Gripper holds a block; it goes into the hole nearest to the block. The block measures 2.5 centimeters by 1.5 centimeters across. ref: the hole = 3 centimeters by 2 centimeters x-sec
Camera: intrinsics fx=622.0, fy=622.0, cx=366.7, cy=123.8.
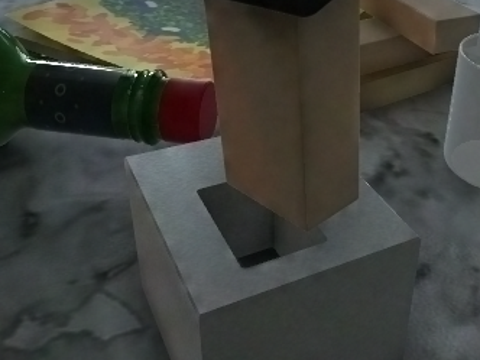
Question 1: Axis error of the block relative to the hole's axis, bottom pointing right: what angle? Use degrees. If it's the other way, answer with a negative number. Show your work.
Bottom at (291, 191)
30 mm back along its center line: (283, 57)
If it were straight, that would be at (294, 58)
The difference has a component of 10.6 px left
At about 5.51 px/mm, that's 10.6 / 5.51 = 1.9 mm
Its back end leans asin(1.9 / 30) = 4° that way, so its bottom points right
=> 4
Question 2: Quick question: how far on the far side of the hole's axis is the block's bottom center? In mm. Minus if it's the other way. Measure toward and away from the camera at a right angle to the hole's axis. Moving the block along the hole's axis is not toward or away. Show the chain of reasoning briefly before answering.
Bottom at (291, 191), hole at (259, 214)
Gap along the axis ≈ 12.6 mm
Pushed straight in, it lands at (290, 238)
Its miss has a component of 25.0 px towards the camera
Scale that way ≈ 2.9 px/mm
Offset = 25.0 / 2.9 = 8.6 mm
=> -8.6
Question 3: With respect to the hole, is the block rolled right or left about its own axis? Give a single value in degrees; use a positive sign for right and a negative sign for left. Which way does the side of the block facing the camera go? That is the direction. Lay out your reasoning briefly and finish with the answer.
Across its bottom, its midline runs from (263, 207) to (317, 176)
Matched to the hole, that would run from (257, 202) to (323, 181)
So it's rolled about 18° right
=> 18
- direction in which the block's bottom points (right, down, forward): [-0.01, 0.87, 0.49]
